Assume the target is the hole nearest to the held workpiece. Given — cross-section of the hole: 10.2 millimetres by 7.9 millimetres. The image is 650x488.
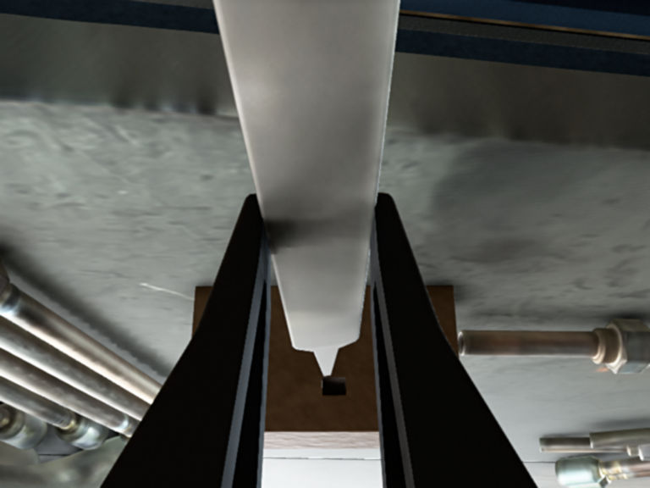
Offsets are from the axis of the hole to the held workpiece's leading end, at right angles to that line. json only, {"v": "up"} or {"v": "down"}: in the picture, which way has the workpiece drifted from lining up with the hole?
{"v": "down"}
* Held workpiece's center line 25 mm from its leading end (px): (326, 359)
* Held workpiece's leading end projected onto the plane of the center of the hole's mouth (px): (326, 397)
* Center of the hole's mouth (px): (334, 386)
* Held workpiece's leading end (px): (326, 372)
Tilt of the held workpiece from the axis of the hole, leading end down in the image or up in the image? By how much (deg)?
5.1° up
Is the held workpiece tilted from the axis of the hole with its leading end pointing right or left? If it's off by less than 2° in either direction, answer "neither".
neither
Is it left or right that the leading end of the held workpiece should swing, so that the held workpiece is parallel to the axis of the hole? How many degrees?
0.8° left
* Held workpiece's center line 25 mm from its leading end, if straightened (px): (327, 353)
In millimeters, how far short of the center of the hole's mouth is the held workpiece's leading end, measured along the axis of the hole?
Hard to tell from nearly end-on: probably 16 to 50 mm. A side view would settle it.
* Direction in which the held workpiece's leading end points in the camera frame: [0.01, 0.35, 0.94]
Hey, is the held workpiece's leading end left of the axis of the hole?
Yes
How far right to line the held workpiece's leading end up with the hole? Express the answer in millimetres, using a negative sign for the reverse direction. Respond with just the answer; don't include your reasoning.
3
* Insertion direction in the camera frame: [0.00, 0.43, 0.90]
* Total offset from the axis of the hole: 6 mm
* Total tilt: 5.1°
